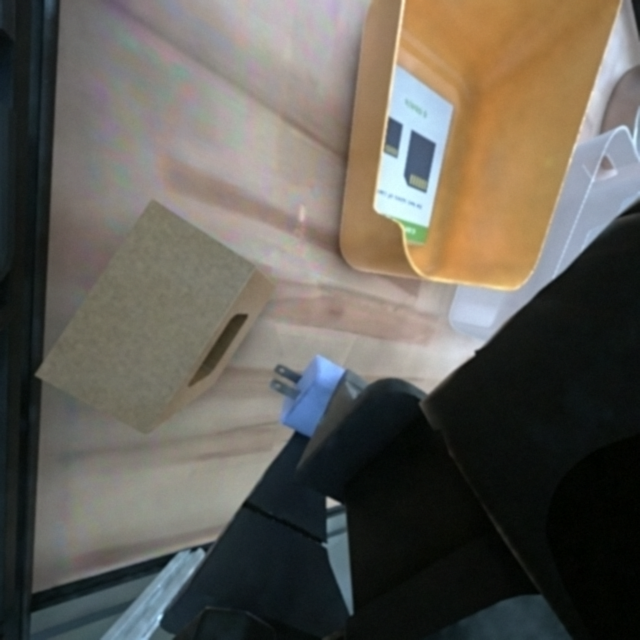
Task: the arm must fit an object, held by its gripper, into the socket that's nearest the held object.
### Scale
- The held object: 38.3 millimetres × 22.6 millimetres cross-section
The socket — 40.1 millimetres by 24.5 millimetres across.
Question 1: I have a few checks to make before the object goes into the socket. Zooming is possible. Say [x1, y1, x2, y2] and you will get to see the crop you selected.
[90, 270, 320, 500]
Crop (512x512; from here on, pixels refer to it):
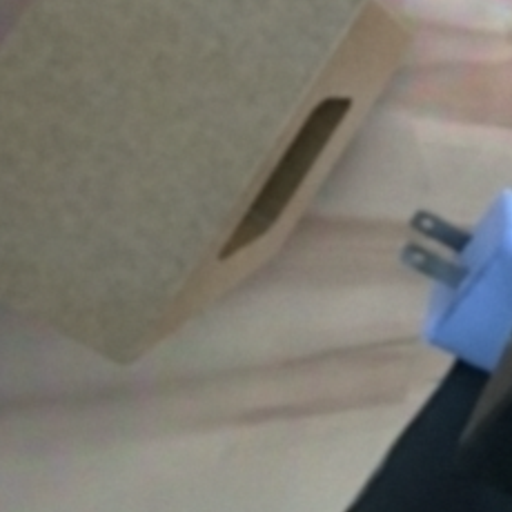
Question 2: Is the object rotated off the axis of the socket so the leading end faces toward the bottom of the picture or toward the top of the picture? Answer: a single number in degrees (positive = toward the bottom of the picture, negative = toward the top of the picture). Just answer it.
3
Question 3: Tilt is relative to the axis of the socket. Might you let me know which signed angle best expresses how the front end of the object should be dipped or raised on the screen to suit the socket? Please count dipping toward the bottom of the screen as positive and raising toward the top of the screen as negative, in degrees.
-3°
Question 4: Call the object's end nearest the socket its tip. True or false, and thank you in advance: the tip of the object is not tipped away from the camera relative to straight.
True
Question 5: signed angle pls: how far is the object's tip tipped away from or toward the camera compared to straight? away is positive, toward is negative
-8°
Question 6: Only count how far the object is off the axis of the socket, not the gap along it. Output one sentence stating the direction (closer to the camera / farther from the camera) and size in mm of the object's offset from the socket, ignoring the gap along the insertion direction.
The object is 3 mm farther from the camera.
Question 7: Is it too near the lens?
No
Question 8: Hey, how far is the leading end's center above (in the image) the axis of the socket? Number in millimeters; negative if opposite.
2
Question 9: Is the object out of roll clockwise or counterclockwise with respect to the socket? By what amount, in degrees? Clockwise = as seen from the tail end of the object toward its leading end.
counterclockwise, 17°
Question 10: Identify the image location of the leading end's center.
[408, 231]
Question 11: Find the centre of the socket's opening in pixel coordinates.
[292, 171]
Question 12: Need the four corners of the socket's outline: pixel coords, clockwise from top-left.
[320, 96], [357, 97], [271, 230], [208, 269]
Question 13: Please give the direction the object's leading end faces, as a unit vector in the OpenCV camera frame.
[-0.82, -0.52, -0.23]
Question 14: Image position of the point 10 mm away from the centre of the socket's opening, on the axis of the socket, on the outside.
[331, 195]
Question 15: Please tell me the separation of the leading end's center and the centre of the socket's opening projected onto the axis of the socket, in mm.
29 mm
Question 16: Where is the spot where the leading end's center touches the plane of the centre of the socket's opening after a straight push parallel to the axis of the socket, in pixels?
[301, 166]
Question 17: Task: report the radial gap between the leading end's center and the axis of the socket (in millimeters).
4 mm
